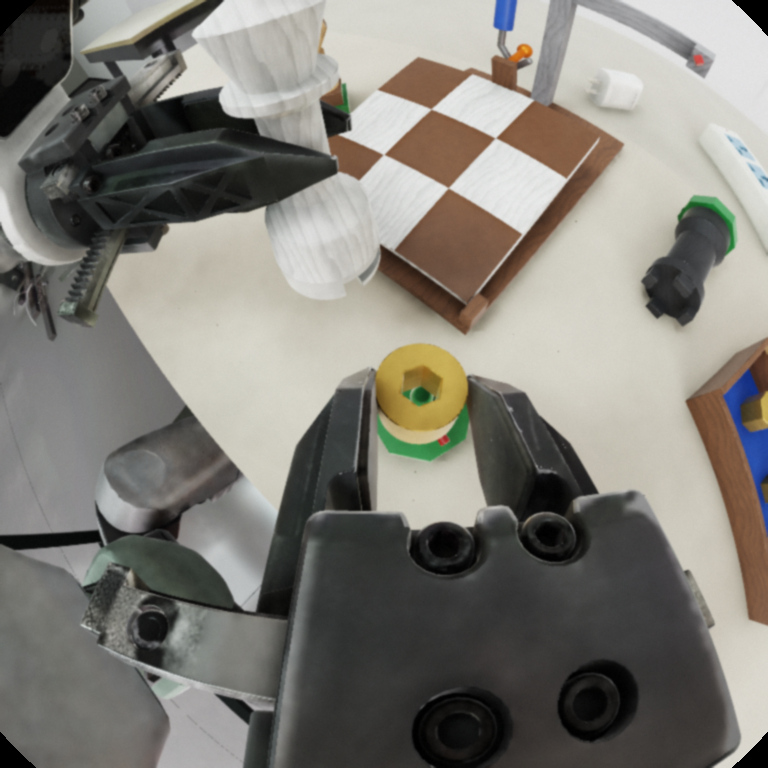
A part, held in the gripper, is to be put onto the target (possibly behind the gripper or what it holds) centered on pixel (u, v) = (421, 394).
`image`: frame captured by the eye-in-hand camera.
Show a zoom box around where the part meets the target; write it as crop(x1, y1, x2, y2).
crop(360, 370, 480, 490)
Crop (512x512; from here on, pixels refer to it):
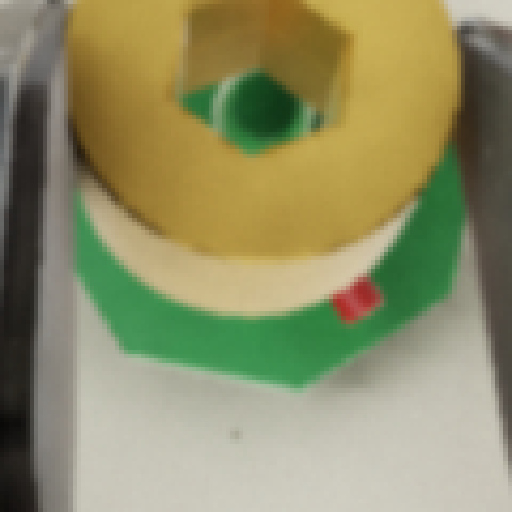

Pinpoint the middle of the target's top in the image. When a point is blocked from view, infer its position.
(263, 105)

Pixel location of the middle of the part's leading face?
(247, 145)

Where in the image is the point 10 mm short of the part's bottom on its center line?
(255, 100)

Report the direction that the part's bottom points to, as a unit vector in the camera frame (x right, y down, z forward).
[0.03, 0.36, 0.93]

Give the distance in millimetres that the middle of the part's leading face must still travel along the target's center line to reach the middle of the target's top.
Unclear from nearly end-on: probably 13 to 27 mm. A side view would settle it.

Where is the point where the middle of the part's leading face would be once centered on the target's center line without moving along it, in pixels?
(266, 53)

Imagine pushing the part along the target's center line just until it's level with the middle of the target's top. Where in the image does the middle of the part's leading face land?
(246, 186)

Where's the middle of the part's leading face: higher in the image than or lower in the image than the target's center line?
Lower

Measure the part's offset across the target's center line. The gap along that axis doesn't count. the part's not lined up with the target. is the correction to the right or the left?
to the right

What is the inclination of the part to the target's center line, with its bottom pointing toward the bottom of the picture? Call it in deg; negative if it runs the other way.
7

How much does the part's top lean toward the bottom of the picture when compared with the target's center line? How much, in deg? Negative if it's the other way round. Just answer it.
-7
